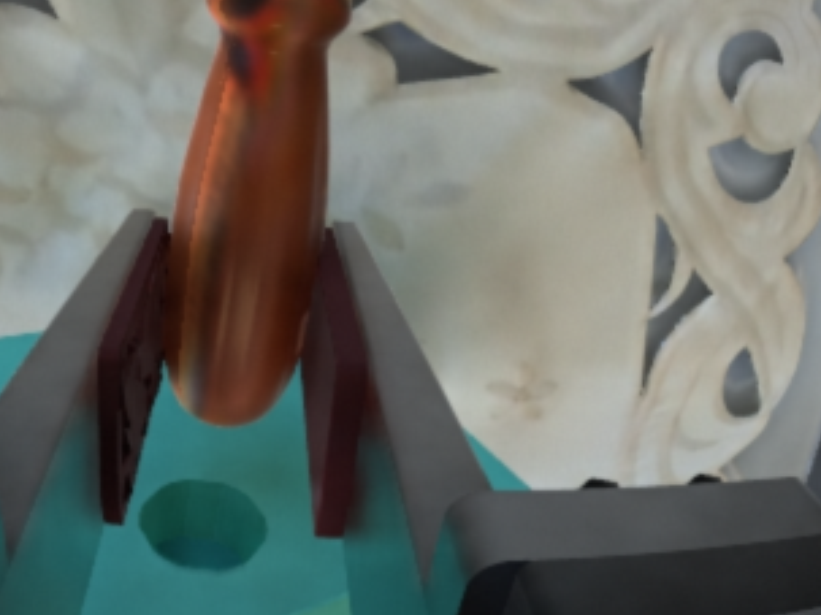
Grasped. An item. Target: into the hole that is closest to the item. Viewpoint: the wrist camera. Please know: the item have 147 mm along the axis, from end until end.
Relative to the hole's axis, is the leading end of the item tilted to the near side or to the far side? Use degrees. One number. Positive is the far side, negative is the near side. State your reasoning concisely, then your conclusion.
Leading end at [223, 405]
50 mm back along its center line: [268, 87]
If it were straight, that would be at [274, 79]
The difference has a component of 7.5 px to the near side
At about 1.94 px/mm, that's 7.5 / 1.94 = 3.9 mm
Its back end leans asin(3.9 / 50) = 4° that way, so its leading end points to the far side
Final answer: 4

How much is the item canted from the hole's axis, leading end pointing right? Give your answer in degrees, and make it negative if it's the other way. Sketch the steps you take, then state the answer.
Leading end at [223, 405]
50 mm back along its center line: [268, 87]
If it were straight, that would be at [274, 79]
The difference has a component of 5.4 px left
At about 8.28 px/mm, that's 5.4 / 8.28 = 0.7 mm
Its back end leans asin(0.7 / 50) = 1° that way, so its leading end points right
Final answer: 1

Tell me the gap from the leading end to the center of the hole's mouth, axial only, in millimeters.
25.8

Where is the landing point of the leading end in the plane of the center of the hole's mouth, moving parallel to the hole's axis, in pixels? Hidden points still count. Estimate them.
[204, 522]
